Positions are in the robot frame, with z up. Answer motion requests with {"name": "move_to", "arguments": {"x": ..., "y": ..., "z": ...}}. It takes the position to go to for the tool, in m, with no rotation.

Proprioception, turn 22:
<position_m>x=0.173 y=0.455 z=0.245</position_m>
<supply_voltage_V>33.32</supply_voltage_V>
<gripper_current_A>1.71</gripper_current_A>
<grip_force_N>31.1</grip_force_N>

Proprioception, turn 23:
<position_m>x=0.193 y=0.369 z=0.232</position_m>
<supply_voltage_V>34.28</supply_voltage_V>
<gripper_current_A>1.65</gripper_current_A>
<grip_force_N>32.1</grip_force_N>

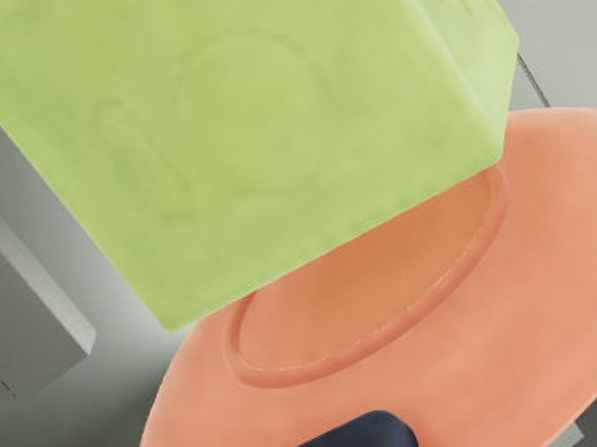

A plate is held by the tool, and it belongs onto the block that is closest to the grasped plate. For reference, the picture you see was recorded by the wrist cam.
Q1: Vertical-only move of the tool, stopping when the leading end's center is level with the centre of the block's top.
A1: {"name": "move_to", "arguments": {"x": 0.193, "y": 0.369, "z": 0.222}}
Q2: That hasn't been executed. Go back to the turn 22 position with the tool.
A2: {"name": "move_to", "arguments": {"x": 0.173, "y": 0.455, "z": 0.245}}
